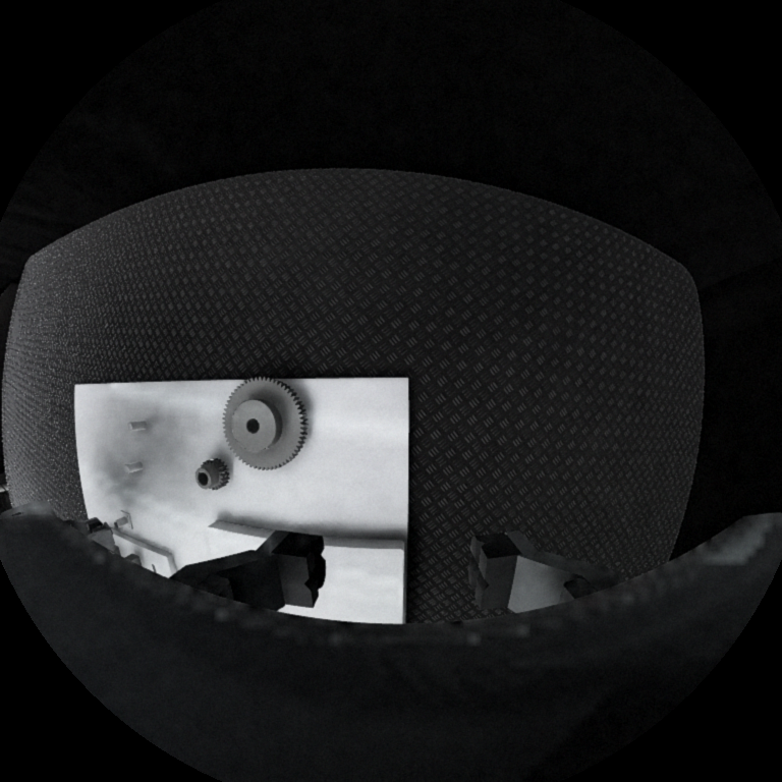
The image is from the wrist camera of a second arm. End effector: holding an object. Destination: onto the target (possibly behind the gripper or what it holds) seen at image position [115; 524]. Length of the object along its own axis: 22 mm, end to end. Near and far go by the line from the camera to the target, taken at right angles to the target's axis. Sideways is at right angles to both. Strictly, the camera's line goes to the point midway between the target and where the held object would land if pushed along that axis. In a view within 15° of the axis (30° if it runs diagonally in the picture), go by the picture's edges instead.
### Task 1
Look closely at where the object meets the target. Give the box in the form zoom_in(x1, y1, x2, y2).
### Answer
zoom_in(60, 450, 170, 560)
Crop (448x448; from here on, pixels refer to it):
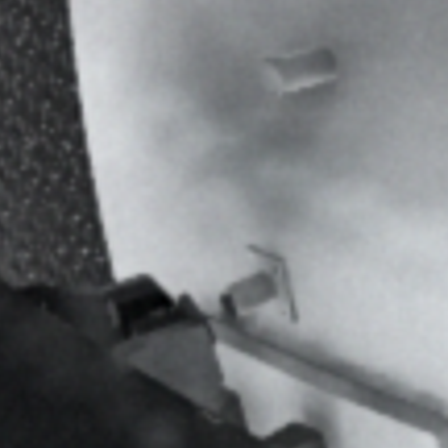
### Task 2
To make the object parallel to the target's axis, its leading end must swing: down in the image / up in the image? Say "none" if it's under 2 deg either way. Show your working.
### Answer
Leading end at x=200, y=318
10 mm back along its center line: x=171, y=336
If it were straight, that would be at x=172, y=330
The difference has a component of 5.3 px down in the image
At about 4.33 px/mm, that's 5.3 / 4.33 = 1.2 mm
Its back end leans asin(1.2 / 10) = 7° that way, so its leading end points up in the image
Answer: down
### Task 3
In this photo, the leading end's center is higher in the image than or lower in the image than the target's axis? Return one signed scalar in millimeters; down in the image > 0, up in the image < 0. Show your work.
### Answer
Leading end at x=200, y=318, target at x=227, y=302
Gap along the axis ≈ 11.1 mm
Pushed straight on, it lands at x=231, y=305
Its miss has a component of 3.9 px down in the image
Scale that way ≈ 4.13 px/mm
Offset = 3.9 / 4.13 = 0.9 mm
Answer: 0.9
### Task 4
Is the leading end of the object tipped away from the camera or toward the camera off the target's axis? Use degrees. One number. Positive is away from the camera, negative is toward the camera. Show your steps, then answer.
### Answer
If it were straight, the object would be seen about 62° from end-on
It's seen about 81° from end-on
Its back end leans 81 - 62 = 19° away from the camera, so its leading end points toward the camera
Answer: -19
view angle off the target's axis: 61 deg
